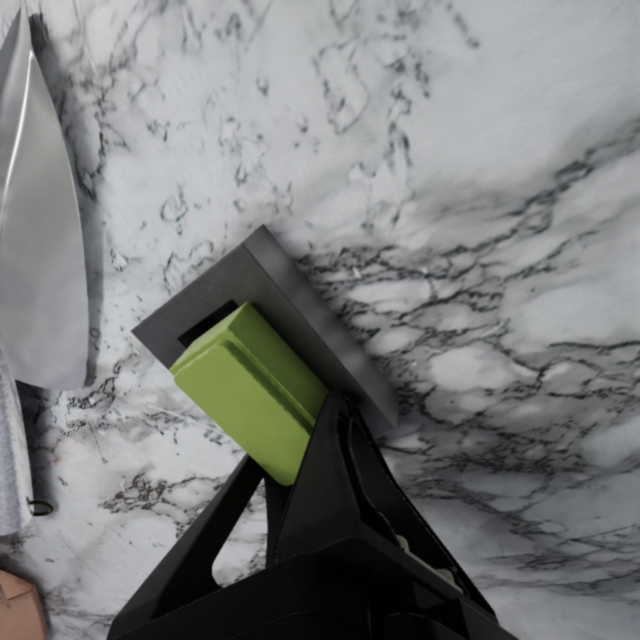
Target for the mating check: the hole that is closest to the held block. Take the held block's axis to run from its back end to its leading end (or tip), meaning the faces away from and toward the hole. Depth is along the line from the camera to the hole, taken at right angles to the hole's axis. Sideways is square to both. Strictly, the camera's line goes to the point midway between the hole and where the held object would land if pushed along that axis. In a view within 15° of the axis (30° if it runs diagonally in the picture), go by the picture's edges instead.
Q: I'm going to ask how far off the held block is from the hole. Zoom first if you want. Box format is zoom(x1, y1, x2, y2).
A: zoom(80, 150, 450, 520)
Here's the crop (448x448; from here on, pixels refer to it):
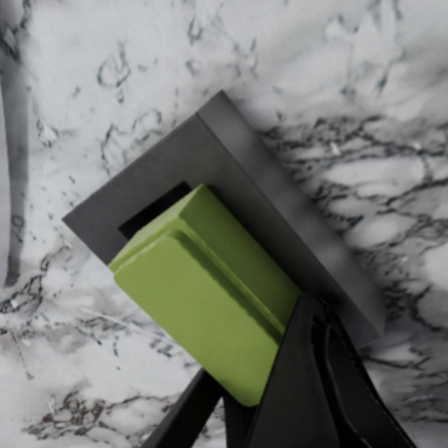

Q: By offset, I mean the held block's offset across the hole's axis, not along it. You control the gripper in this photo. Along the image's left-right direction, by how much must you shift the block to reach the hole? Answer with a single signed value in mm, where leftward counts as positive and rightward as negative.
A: +6.4 mm

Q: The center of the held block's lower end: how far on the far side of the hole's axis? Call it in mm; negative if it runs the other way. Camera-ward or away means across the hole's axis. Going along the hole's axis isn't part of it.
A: -5.1

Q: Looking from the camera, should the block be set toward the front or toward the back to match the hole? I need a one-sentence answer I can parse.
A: It should be set toward the back.

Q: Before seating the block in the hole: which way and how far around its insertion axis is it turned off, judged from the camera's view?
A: counterclockwise 2°

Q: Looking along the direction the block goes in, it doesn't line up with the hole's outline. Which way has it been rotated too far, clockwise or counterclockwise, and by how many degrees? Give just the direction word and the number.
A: counterclockwise 2

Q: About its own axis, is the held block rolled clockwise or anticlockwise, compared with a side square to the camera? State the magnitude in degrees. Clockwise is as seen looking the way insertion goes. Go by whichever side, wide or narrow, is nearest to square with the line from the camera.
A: 27° clockwise

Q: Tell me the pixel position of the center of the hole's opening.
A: (215, 278)

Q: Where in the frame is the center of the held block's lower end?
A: (236, 280)

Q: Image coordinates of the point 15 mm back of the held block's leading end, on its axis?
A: (221, 311)

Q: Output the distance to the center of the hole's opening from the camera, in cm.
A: 17.1 cm

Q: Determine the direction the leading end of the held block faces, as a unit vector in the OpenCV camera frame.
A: [0.21, -0.49, 0.85]

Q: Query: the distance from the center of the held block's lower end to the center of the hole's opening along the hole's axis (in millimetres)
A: 1.8

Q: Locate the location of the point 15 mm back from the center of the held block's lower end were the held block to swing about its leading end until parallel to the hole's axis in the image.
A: (221, 310)

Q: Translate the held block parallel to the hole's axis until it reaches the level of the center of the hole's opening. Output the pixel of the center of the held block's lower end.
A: (238, 276)
